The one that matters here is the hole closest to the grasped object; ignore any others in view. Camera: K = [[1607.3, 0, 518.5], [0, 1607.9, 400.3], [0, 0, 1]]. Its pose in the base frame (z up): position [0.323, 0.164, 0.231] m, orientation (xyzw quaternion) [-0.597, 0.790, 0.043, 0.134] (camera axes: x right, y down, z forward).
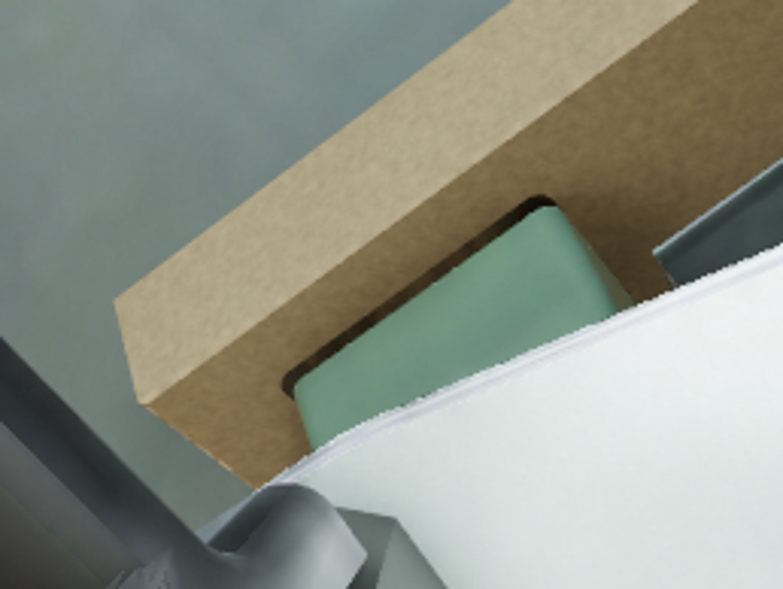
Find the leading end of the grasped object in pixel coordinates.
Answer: (499, 380)
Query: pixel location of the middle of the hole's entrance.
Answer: (491, 373)
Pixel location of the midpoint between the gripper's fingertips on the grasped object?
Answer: (546, 470)
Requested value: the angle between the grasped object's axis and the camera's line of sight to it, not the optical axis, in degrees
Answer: 45.4°
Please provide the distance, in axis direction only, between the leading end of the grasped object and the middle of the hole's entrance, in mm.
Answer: 3.2 mm
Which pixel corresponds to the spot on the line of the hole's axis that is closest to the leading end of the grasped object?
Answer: (499, 390)
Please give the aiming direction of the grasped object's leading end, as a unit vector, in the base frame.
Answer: [0.81, 0.26, -0.52]
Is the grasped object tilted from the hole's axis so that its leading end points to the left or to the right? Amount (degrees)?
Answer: right, 0.1°
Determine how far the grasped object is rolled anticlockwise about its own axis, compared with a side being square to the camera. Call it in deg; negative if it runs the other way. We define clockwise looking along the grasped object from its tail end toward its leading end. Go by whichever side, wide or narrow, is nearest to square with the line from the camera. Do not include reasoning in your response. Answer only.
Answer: 13.5
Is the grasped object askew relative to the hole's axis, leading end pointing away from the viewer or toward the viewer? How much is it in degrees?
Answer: away, 0.7°
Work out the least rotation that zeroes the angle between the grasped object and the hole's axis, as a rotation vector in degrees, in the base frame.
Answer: [0, -1, 0]
